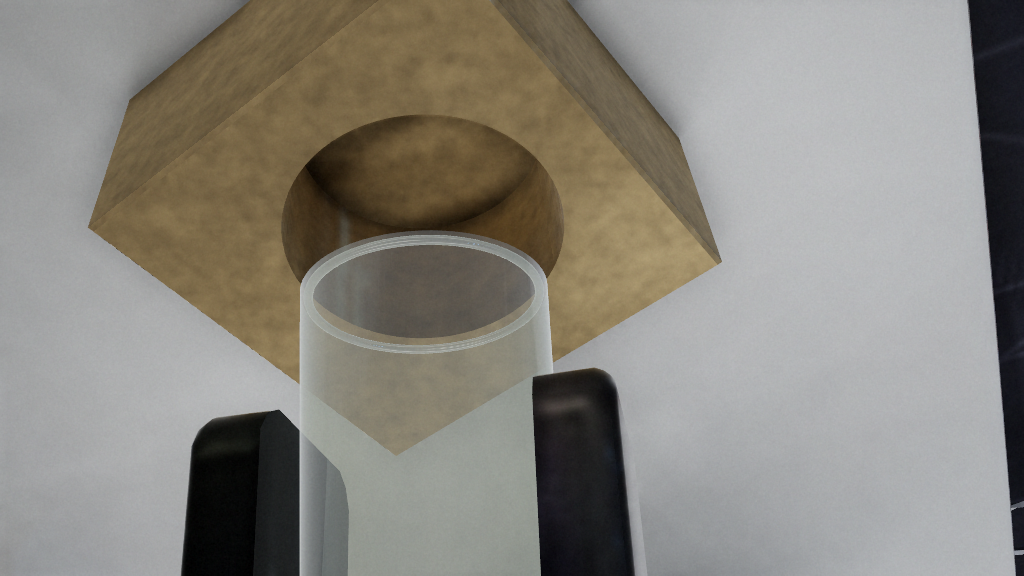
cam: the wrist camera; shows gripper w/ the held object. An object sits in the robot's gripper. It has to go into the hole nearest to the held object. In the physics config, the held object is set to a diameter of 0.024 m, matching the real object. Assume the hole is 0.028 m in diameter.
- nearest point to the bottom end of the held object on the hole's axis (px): [425, 269]
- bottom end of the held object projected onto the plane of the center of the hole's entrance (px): [423, 259]

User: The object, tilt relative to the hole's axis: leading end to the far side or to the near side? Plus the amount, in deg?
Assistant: 21° to the near side
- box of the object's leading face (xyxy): [299, 230, 546, 348]
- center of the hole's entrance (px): [424, 235]
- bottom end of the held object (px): [424, 294]

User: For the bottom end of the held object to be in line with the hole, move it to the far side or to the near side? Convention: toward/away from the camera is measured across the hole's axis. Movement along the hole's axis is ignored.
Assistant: near side
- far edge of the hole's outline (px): [428, 338]
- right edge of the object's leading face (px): [547, 290]
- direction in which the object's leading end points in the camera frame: [-0.07, -0.88, 0.48]
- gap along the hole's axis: 5.4 mm
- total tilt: 21°
